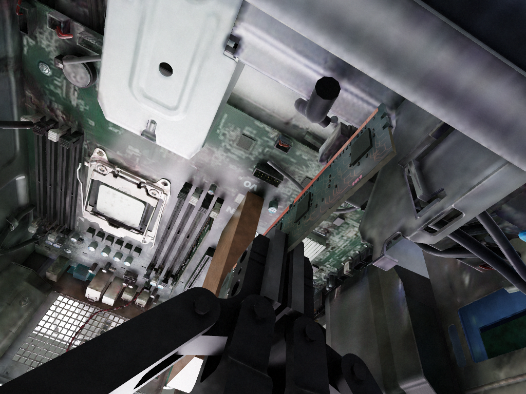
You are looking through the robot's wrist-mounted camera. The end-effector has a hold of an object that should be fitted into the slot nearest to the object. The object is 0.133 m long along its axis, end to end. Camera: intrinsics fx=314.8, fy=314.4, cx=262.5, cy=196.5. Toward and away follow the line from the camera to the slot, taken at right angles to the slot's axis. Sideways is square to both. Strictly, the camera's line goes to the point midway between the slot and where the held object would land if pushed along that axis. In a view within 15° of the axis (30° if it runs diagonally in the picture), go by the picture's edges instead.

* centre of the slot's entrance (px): [222, 299]
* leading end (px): [225, 290]
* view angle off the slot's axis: 31°
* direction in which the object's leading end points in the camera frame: [-0.46, 0.59, 0.66]
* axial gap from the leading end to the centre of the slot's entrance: 6 mm
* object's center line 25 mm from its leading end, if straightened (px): [242, 270]
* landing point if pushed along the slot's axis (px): [222, 295]
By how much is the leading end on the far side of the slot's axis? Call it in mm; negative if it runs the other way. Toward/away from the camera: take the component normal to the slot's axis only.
2
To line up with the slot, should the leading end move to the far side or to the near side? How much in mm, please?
2 mm to the near side
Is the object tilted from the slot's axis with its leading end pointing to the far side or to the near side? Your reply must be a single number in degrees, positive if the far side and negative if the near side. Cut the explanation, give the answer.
1
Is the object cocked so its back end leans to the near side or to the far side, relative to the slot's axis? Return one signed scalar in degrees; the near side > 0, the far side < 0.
1
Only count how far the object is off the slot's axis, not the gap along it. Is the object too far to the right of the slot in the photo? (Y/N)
N
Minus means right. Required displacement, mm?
-2 mm
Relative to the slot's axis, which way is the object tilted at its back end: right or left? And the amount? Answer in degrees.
2° right
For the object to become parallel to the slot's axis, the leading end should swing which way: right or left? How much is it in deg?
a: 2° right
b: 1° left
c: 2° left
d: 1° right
a
